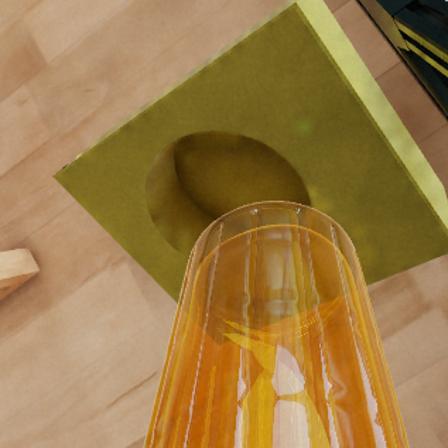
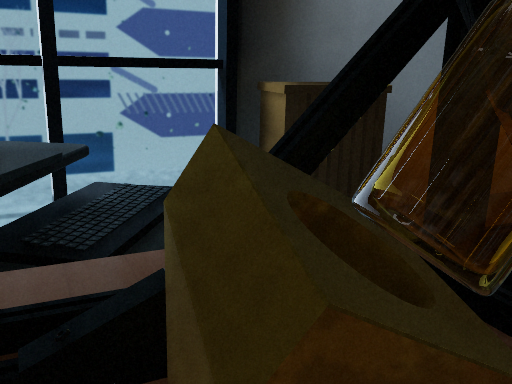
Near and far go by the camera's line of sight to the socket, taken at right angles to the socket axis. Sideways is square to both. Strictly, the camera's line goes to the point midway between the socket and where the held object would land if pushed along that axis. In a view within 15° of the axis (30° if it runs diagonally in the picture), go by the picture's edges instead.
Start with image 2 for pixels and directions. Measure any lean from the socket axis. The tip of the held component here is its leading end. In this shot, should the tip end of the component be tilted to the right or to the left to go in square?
It should be tilted to the left.
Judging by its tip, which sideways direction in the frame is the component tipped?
Right
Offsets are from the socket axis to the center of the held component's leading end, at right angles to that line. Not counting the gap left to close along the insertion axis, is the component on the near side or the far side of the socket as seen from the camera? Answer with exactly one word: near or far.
far
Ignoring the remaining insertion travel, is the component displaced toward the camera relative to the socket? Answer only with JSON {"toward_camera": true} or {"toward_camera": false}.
{"toward_camera": false}
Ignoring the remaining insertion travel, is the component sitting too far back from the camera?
Yes.
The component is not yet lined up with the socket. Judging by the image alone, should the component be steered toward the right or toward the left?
Toward the left
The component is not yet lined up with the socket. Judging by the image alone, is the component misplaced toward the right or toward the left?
Toward the right
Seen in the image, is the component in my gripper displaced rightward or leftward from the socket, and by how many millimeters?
Rightward, 15.5 mm
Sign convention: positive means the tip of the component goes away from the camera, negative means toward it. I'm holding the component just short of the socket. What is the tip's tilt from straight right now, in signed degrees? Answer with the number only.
-11
